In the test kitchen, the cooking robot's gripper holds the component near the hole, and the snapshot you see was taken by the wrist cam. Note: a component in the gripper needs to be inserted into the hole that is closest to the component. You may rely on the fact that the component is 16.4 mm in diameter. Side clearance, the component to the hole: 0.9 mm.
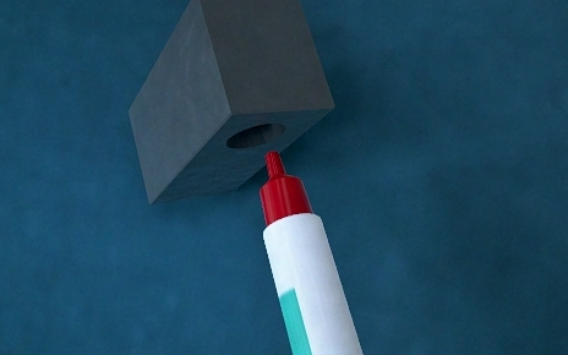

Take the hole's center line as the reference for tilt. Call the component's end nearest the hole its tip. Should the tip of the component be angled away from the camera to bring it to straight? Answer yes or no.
no
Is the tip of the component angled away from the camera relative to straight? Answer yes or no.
yes
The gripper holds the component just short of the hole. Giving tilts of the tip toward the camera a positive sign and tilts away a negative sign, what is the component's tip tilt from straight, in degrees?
-12°
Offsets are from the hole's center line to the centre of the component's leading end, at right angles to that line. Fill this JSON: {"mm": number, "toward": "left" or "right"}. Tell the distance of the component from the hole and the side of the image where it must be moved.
{"mm": 2.9, "toward": "left"}
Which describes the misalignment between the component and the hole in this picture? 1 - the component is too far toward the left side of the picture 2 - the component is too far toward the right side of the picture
2
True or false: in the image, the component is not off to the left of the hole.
True
